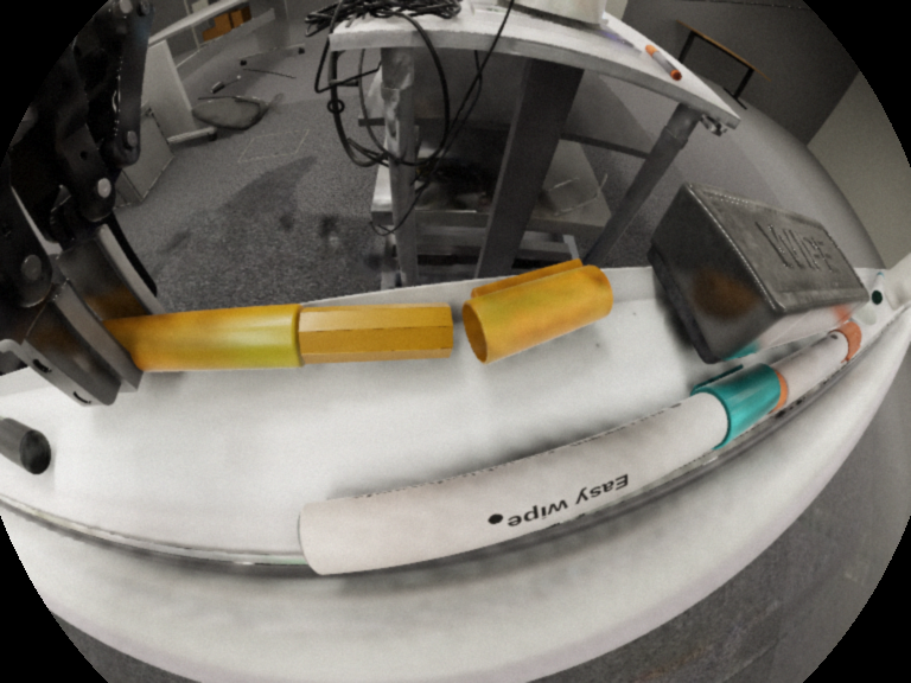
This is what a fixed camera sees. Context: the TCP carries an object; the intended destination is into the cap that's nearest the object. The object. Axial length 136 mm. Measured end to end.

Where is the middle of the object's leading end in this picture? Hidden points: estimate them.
(447, 329)
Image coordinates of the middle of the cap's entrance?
(474, 333)
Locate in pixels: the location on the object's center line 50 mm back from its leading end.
(252, 338)
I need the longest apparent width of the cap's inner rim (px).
61 px
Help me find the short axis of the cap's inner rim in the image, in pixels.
16 px
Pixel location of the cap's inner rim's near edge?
(483, 331)
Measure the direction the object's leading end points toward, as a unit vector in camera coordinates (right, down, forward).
[0.98, -0.04, 0.21]
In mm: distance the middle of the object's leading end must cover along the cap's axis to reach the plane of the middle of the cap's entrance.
5.1 mm
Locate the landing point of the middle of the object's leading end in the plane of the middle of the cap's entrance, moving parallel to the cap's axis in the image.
(466, 323)
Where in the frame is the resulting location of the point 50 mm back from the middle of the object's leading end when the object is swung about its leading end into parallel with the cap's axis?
(261, 391)
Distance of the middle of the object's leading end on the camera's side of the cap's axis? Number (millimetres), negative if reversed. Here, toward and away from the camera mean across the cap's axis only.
-4.1
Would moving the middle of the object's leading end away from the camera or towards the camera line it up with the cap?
towards
